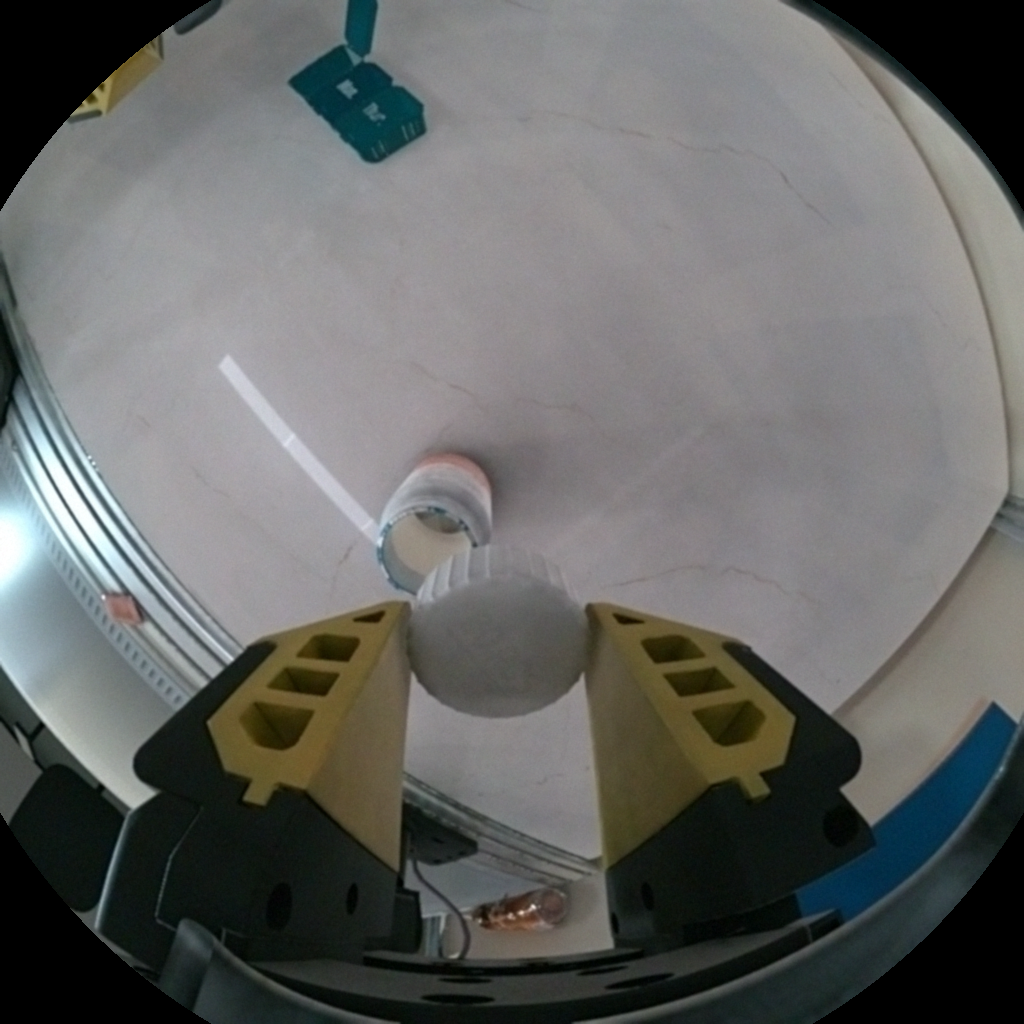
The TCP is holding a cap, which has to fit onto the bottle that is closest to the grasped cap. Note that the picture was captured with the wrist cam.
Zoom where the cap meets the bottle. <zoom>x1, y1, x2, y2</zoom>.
<zoom>310, 410, 680, 780</zoom>
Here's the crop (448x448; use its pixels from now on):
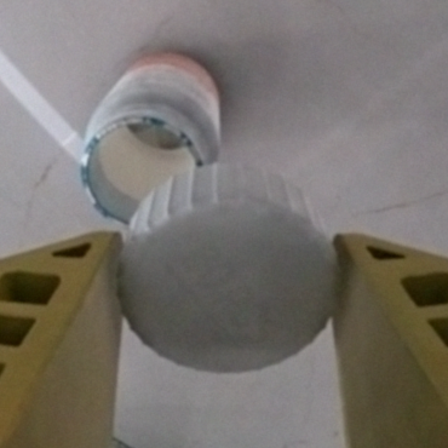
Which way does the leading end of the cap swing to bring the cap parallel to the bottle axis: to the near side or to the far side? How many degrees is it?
Near side, 0.3°
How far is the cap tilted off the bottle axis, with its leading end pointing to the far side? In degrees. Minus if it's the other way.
0.3
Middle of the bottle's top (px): (142, 177)
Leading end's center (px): (226, 254)
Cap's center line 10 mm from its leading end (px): (228, 283)
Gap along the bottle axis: 0.0388 m
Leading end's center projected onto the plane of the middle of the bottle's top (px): (224, 177)
